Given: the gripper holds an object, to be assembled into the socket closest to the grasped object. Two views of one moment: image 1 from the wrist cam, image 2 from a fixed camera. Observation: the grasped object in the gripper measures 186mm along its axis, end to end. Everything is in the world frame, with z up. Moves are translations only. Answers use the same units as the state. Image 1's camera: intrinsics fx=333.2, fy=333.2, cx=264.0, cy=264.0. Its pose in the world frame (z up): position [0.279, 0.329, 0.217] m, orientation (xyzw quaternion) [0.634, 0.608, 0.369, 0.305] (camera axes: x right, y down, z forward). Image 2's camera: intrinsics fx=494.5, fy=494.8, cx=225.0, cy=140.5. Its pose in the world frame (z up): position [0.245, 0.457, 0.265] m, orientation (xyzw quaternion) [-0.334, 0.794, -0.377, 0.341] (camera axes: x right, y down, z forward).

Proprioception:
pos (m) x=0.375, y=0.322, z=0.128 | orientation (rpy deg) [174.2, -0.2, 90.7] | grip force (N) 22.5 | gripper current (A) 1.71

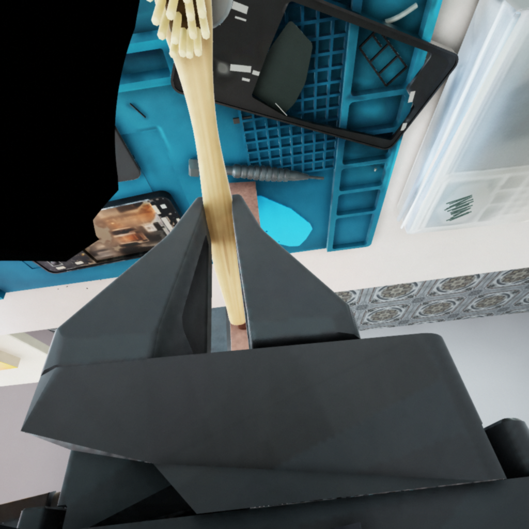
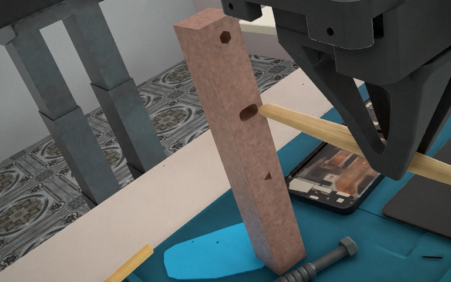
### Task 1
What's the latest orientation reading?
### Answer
[174.2, -0.2, 90.7]

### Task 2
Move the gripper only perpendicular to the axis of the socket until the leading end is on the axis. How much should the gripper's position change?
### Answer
x=0.000, y=0.006, z=-0.002
